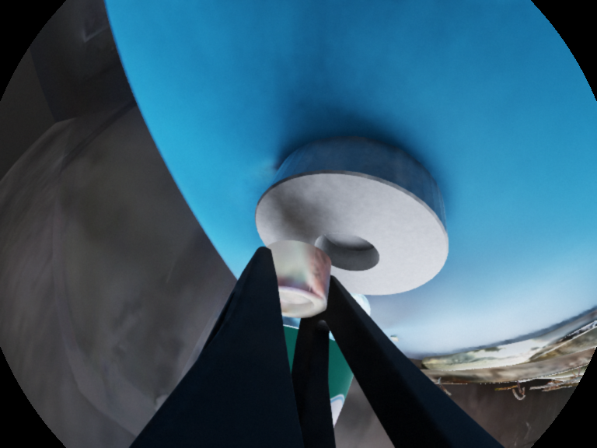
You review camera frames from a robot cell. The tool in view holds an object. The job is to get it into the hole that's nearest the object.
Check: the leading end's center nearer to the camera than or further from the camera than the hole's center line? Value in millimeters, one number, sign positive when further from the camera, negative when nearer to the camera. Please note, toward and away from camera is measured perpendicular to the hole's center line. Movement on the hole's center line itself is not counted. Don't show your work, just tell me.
0

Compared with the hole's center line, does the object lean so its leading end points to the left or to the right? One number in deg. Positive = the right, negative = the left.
-10

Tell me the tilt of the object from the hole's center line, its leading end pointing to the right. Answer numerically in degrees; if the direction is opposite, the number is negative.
-10

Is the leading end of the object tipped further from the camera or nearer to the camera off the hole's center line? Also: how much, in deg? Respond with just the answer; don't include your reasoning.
Further, 4°
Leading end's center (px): (297, 261)
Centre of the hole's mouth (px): (346, 253)
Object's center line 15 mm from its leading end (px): (288, 305)
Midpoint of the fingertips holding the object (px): (289, 273)
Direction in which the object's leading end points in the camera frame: [0.16, -0.75, 0.65]
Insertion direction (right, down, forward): [0.33, -0.75, 0.57]
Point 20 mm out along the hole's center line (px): (330, 309)
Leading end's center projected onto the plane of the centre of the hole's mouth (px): (305, 240)
